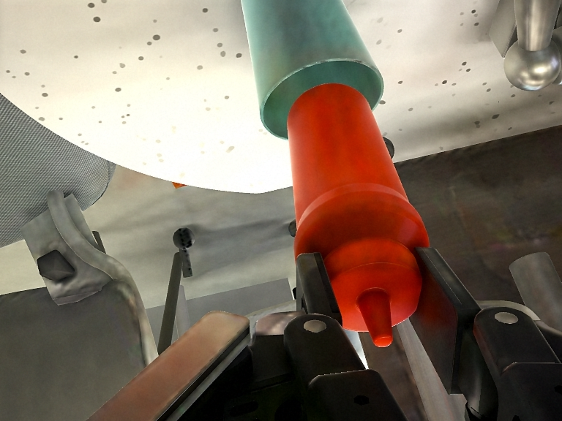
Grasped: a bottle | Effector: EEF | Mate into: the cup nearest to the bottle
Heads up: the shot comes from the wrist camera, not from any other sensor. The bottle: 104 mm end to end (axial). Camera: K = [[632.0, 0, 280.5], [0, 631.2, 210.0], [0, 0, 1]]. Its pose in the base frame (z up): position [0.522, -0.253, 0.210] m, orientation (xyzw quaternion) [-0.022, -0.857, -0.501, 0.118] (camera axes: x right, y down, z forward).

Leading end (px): (328, 119)
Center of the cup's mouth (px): (322, 103)
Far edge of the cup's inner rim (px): (332, 135)
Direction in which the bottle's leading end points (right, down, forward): [-0.07, -0.63, 0.78]
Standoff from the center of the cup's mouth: 9 mm
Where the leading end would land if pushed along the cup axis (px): (322, 100)

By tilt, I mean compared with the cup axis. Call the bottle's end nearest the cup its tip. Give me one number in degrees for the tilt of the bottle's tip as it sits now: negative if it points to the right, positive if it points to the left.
-2°

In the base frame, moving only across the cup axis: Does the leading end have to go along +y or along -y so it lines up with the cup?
+y

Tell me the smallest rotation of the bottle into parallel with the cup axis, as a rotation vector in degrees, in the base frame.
[-21, -10, 0]

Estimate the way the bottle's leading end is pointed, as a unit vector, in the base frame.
[-0.17, 0.36, -0.92]

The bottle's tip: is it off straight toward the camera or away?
Away, by 24°.

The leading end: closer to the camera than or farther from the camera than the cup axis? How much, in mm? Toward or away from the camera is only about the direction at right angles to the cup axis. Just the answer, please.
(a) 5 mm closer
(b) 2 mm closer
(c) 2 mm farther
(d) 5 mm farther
b
